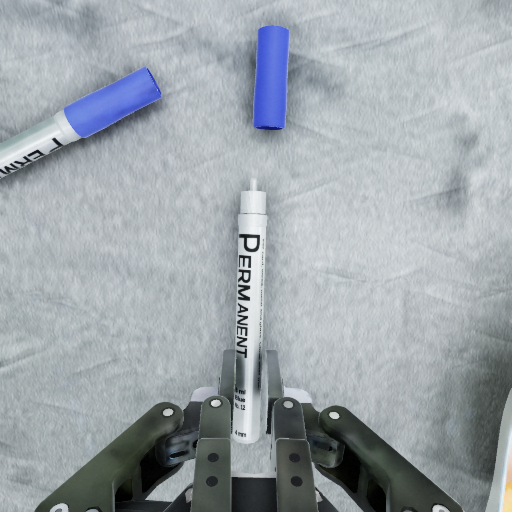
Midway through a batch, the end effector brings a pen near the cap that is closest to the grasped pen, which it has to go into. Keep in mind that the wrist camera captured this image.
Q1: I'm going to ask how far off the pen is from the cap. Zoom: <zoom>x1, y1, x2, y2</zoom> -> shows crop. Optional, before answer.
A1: <zoom>160, 100, 330, 270</zoom>
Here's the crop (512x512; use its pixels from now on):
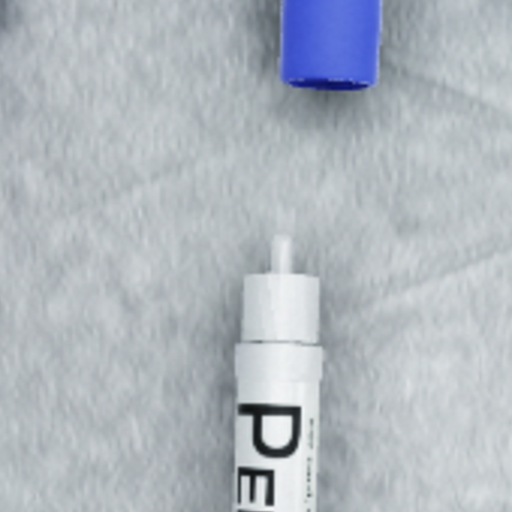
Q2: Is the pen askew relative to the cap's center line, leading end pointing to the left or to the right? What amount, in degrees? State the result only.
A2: 1° left
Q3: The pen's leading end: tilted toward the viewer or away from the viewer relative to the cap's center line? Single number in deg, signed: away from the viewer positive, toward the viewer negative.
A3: +9
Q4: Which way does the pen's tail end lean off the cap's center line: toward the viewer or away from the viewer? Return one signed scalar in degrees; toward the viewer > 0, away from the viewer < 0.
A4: +9
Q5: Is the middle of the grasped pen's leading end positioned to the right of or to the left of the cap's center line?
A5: left
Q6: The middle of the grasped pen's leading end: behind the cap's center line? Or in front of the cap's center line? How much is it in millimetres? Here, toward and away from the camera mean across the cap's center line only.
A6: Hard to tell from this view: somewhere between 14 mm in front and 4 mm behind. A closer look or another angle would help.
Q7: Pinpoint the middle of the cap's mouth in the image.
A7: (327, 84)
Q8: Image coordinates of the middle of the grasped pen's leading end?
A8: (283, 232)
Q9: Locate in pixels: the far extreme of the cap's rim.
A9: (327, 89)
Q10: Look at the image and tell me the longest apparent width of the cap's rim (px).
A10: 84
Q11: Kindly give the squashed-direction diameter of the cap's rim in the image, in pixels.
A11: 11
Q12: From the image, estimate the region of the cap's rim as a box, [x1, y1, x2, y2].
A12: [286, 79, 370, 90]
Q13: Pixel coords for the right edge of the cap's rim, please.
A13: (370, 86)
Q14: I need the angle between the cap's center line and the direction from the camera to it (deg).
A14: 83
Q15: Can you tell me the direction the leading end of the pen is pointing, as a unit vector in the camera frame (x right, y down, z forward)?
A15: [0.03, -1.00, -0.04]
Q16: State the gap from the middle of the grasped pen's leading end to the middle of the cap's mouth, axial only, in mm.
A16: 25
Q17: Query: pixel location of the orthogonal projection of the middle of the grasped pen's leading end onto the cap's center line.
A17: (320, 234)
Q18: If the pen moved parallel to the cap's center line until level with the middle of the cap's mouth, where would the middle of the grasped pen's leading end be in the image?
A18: (289, 80)
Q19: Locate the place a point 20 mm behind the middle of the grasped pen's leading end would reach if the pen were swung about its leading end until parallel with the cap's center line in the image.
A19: (277, 349)
